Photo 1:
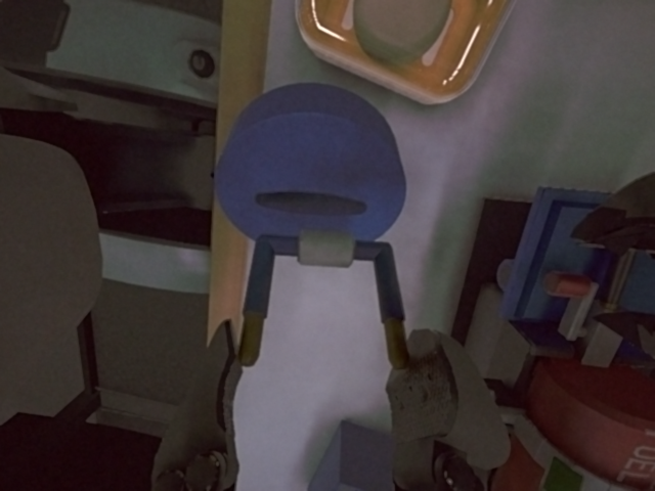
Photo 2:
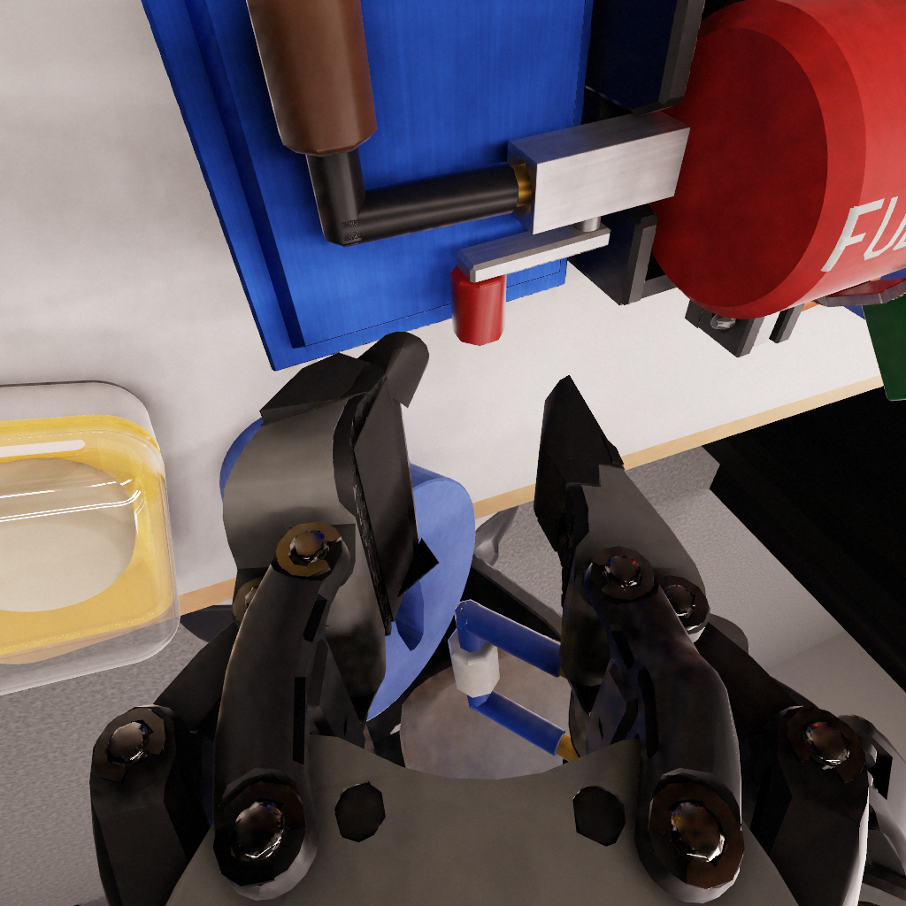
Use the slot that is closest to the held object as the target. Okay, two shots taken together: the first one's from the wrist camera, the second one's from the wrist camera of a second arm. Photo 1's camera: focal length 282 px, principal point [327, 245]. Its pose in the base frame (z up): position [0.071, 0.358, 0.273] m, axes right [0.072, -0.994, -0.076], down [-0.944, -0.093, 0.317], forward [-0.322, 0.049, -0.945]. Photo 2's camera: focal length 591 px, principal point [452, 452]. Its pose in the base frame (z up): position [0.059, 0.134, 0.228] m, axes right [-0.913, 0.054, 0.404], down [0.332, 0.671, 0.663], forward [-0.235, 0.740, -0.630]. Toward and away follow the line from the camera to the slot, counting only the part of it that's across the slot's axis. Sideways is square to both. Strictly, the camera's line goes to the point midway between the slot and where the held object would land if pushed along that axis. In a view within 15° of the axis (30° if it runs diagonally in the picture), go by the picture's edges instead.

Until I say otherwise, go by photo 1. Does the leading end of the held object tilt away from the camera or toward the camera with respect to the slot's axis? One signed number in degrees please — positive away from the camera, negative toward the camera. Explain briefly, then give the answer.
If it were straight, the held object would be seen about 50° from end-on
It's seen about 50° from end-on
Its tail end leans 50 - 50 = 0°
=> 0

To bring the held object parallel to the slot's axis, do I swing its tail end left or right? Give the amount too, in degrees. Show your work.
Leading end at [325, 234]
50 mm back along its center line: [325, 325]
If it were straight, that would be at [324, 324]
The difference has a component of 1.2 px right
At about 2.35 px/mm, that's 1.2 / 2.35 = 0.5 mm
Its tail end leans asin(0.5 / 50) = 1° that way, so its leading end points left
=> 1° left

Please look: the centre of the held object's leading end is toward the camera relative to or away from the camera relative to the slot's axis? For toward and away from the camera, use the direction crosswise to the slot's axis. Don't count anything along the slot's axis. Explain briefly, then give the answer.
Photo 1: leading end at [325, 234], slot at [311, 204]
Photo 2: leading end at [455, 649], slot at [407, 601]
Let g be the gap along the axis, d the offset away from photo 1's camera, and s the offset to the right in photo 1
s ≈ 8.7 mm
In photo 1 it looks 15.6 mm out along the axis: 0.7 g + 0.72 d - 0.02 s = 15.6
In photo 2 it looks 8.1 mm across the axis (down is positive): -0.92 d - 0.4 s = 8.1
Solving: g = 35.5 mm, d = -12.6 mm
=> toward

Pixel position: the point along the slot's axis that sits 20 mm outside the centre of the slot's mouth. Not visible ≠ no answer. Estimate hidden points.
[310, 227]

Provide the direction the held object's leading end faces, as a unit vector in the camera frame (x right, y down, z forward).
[-0.01, -0.79, 0.61]

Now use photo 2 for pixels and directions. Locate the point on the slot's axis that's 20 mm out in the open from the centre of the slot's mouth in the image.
[443, 620]

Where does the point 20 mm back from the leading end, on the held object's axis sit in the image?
[498, 672]

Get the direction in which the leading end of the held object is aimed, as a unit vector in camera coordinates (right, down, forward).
[-0.83, -0.29, 0.47]

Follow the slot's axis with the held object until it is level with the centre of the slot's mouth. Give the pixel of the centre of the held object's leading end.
[387, 612]

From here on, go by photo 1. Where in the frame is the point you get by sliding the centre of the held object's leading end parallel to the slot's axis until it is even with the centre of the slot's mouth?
[325, 189]
